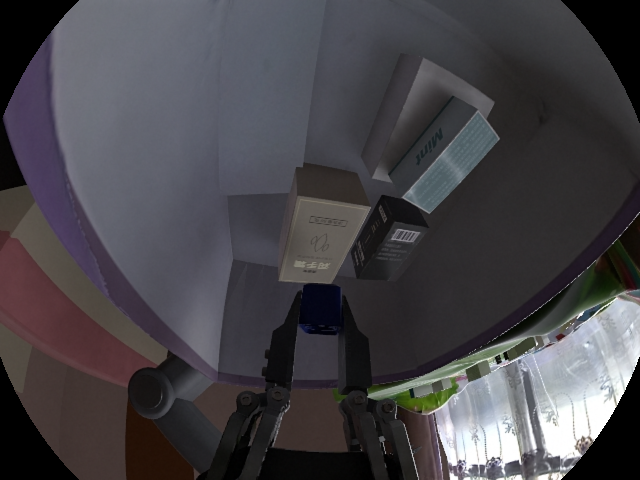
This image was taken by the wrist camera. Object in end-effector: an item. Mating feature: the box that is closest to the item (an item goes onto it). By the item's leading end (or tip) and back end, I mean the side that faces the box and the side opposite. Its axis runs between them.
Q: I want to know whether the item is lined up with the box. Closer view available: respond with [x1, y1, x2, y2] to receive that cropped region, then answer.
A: [250, 160, 460, 370]
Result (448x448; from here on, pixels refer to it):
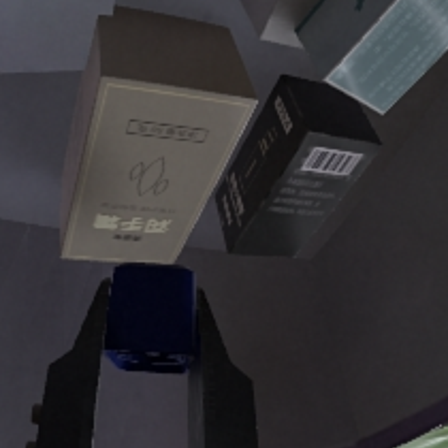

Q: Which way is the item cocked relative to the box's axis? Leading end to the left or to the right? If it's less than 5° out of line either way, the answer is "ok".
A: right

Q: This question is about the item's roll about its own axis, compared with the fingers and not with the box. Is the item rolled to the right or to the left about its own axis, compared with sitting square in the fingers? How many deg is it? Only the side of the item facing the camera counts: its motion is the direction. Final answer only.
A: left, 7°

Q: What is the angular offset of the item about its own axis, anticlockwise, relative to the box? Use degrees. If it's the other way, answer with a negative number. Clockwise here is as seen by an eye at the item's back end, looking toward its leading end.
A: +17

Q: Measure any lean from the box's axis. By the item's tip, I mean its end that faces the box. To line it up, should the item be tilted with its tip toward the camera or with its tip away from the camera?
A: Tilt it 12° with its tip away from the camera.

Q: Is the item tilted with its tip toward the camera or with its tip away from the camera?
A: It's tilted 12° with its tip toward the camera.

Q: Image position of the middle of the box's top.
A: [145, 192]

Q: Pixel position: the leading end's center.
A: [155, 285]

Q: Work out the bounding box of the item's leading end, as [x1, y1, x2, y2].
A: [110, 258, 197, 305]

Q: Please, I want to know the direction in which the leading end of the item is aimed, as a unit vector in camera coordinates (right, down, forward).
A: [0.07, -0.87, 0.49]

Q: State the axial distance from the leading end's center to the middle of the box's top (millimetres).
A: 38 mm

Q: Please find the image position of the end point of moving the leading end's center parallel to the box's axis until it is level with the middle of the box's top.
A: [144, 193]

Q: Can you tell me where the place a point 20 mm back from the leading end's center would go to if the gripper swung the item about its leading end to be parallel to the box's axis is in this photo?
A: [162, 344]
